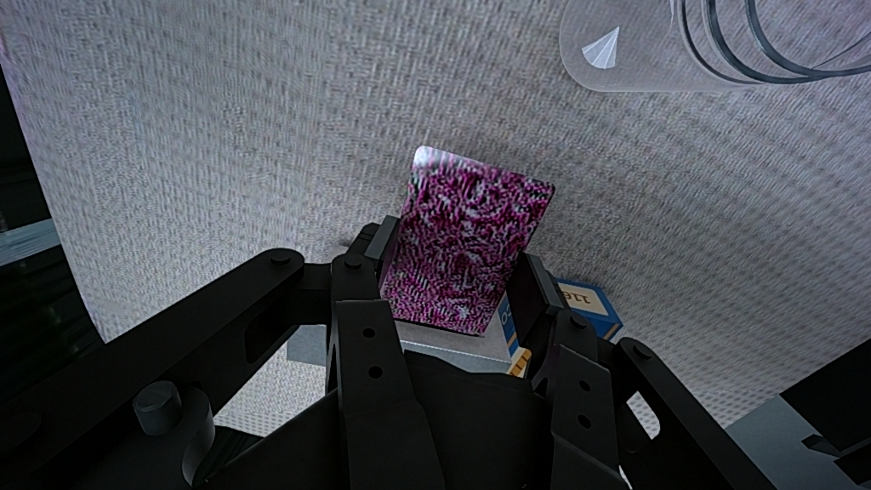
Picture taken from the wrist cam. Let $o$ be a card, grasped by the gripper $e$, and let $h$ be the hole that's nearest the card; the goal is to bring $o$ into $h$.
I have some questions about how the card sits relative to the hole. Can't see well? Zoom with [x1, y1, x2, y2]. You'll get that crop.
[270, 100, 540, 370]
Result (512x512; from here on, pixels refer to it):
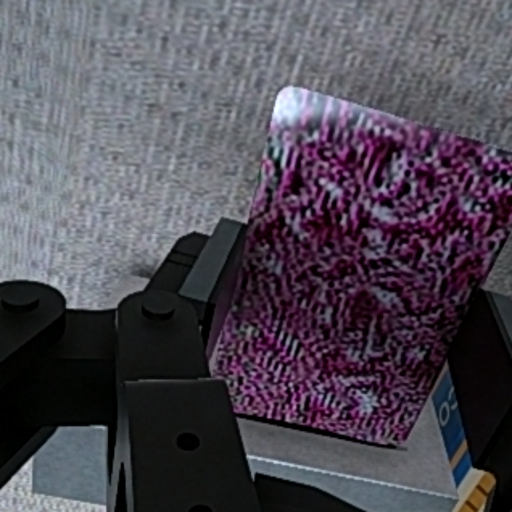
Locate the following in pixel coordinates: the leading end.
(306, 427)
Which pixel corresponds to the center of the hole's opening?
(304, 427)
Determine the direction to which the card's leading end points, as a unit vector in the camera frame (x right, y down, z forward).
[-0.26, 0.84, 0.47]
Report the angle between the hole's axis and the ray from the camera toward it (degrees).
47
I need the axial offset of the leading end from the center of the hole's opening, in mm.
7.9
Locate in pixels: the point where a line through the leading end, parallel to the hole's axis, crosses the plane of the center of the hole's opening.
(299, 446)
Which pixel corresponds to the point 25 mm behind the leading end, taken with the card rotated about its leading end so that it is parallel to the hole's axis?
(332, 358)
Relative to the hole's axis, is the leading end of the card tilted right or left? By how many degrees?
1 degree right
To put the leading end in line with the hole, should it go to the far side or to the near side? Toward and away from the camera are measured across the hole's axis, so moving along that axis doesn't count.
far side
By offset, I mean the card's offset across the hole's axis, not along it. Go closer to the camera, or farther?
Farther.
